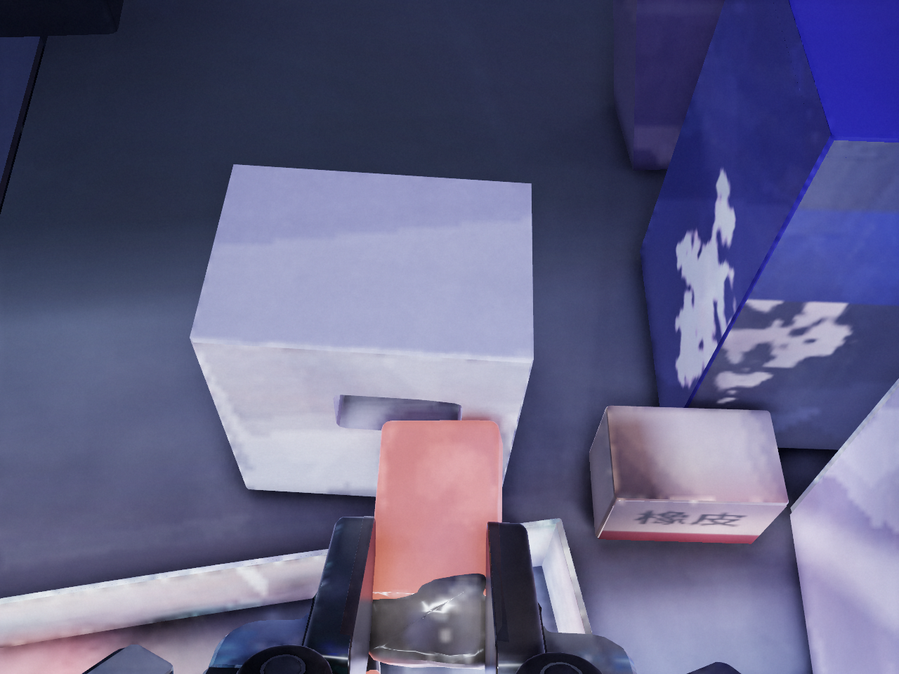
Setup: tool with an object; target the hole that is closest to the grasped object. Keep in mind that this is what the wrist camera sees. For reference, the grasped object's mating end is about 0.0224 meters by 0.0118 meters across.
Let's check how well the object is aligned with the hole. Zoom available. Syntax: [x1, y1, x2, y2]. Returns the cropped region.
[210, 214, 670, 674]
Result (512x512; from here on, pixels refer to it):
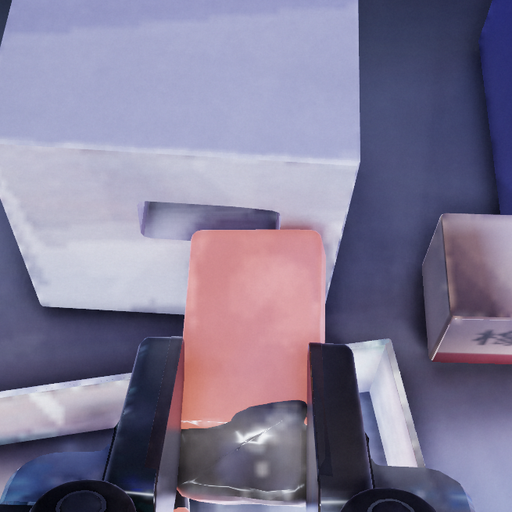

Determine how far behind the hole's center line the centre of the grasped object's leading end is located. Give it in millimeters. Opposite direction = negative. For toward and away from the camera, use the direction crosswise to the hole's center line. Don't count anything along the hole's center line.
+1.9

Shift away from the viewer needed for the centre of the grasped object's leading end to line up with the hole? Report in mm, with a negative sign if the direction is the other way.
-1.9

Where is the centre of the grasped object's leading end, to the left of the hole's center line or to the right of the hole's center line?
Right

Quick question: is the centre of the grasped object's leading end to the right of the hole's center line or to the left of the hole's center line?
Right

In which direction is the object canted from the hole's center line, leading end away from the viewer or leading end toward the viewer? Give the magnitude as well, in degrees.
Toward, 7°

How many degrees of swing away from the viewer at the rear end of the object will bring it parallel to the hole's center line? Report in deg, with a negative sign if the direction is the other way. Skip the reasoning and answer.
-7

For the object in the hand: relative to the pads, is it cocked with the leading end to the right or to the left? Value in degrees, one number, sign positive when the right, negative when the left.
+1

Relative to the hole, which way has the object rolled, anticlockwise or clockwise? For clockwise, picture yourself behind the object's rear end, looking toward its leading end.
Anticlockwise
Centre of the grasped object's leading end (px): [259, 237]
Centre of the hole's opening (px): [209, 224]
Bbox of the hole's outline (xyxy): [136, 200, 282, 246]
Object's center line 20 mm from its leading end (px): [254, 352]
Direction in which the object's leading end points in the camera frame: [0.04, -0.89, 0.45]
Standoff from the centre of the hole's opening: 1.0 mm
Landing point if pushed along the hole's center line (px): [260, 232]
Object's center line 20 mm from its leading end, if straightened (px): [253, 347]
